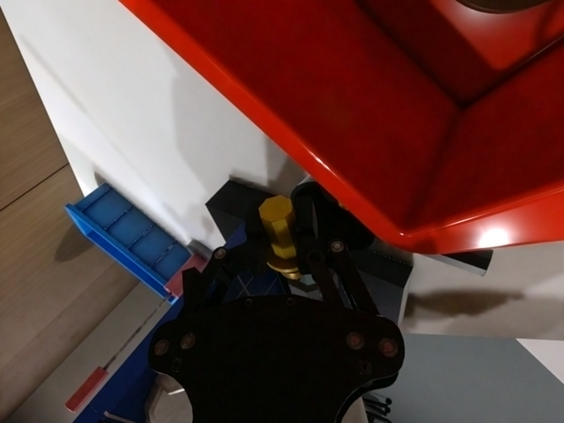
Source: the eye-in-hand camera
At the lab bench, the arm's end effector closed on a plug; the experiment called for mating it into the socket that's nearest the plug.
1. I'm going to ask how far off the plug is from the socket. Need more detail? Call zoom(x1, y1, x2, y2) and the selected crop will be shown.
zoom(220, 160, 370, 310)
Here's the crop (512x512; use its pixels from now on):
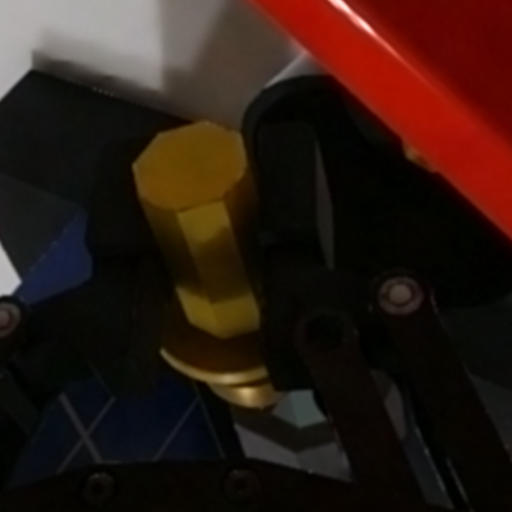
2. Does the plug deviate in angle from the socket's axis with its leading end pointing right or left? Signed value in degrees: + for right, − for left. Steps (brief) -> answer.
Leading end at [259, 368]
50 mm back along its center line: [193, 174]
If it were straight, that would be at [198, 168]
The difference has a component of 6.5 px left
At about 7.47 px/mm, that's 6.5 / 7.47 = 0.9 mm
Its back end leans asin(0.9 / 50) = 1° that way, so its leading end points right
So: 1
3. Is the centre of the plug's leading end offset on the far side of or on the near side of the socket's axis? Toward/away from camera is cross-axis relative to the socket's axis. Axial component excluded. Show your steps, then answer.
Leading end at [259, 368], socket at [306, 370]
Gap along the axis ≈ 6.4 mm
Pushed straight in, it lands at [265, 388]
Its miss has a component of 6.3 px to the near side
Scale that way ≈ 4.98 px/mm
Offset = 6.3 / 4.98 = 1.3 mm
So: Near side
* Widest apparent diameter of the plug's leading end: 95 px
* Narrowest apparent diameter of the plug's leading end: 81 px
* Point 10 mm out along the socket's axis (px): [299, 338]
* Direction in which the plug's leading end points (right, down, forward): [0.21, 0.65, 0.73]
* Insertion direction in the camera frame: [0.20, 0.67, 0.72]
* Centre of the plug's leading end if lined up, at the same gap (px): [301, 350]
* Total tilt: 1 degree
